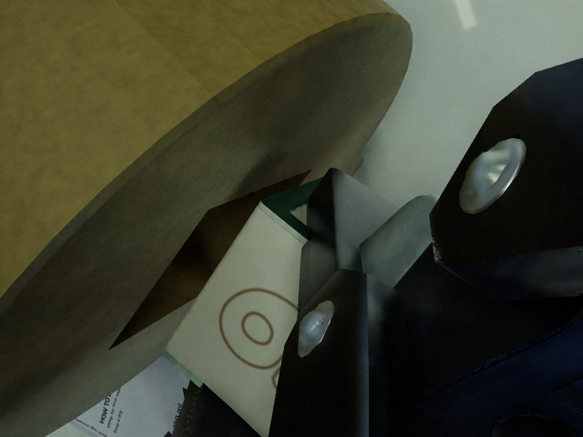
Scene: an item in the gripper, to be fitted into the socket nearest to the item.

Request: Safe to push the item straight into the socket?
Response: No. Swing the item's rear end 6° to the left, pivoting on its leading end. Turn it 7° anticlockwise, as seen from its rear end. Shift the item 3.9 mm to the left and 3.3 mm away from the viewer. Then slide it straight in.
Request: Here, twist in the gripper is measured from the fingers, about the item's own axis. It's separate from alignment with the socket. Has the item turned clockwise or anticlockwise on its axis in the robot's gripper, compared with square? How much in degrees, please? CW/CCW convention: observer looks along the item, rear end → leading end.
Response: clockwise, 1°
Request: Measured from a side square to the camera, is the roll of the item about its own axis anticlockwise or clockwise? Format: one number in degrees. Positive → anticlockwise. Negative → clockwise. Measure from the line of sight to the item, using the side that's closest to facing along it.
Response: 27
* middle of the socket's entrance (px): [216, 254]
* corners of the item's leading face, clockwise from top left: [259, 199], [326, 175], [244, 292], [158, 352]
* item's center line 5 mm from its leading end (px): [272, 274]
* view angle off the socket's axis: 78°
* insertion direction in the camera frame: [-0.70, -0.70, 0.17]
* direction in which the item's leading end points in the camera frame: [-0.77, -0.62, 0.18]
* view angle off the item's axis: 79°
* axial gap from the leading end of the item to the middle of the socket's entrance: 4.9 mm
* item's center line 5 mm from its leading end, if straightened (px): [270, 276]
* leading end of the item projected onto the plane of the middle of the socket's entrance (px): [230, 235]
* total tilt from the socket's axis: 6°
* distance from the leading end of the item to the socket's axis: 5.1 mm
